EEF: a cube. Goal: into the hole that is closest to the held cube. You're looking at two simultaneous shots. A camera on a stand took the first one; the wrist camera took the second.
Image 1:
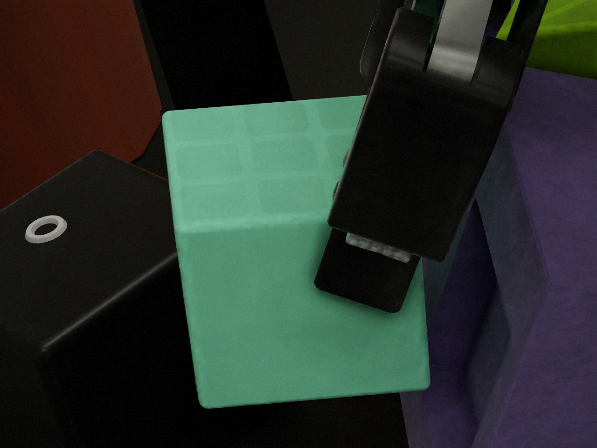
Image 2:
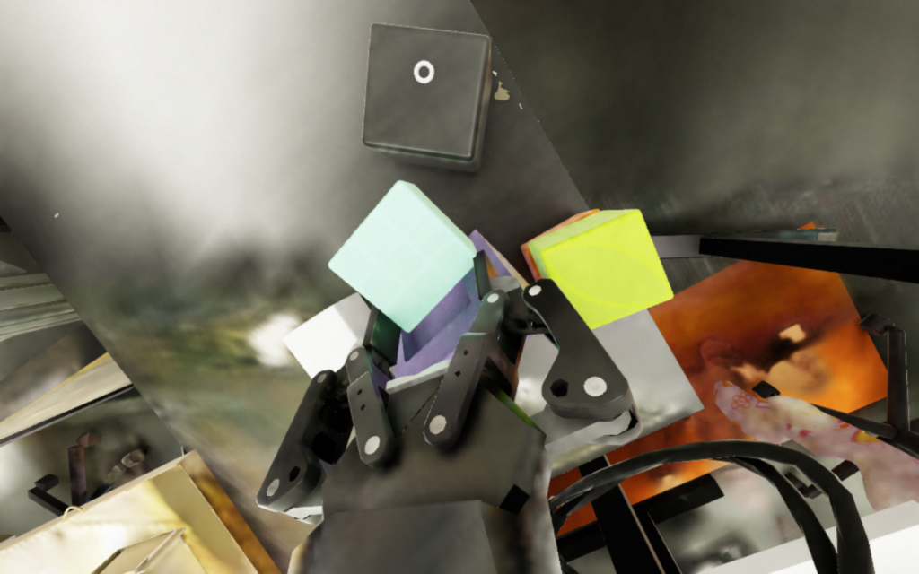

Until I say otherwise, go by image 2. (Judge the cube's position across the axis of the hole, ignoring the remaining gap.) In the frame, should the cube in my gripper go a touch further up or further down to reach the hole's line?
down
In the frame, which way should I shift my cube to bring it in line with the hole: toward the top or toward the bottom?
bottom
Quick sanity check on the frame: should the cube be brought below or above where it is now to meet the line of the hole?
Below
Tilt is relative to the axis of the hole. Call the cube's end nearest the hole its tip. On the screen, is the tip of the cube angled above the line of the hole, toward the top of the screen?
No
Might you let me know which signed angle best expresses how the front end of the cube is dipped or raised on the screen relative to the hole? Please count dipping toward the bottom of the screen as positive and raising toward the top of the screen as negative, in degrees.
+3°
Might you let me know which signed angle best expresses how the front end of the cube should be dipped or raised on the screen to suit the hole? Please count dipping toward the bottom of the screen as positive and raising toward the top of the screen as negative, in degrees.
-3°
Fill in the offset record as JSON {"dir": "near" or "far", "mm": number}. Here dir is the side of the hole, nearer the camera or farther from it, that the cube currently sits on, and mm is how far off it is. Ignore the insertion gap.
{"dir": "near", "mm": 22.3}
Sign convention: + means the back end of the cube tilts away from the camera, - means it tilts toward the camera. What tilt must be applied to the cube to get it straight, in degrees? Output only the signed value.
-19
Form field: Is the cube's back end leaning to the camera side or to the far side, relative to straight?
The back end leans 19° to the far side.
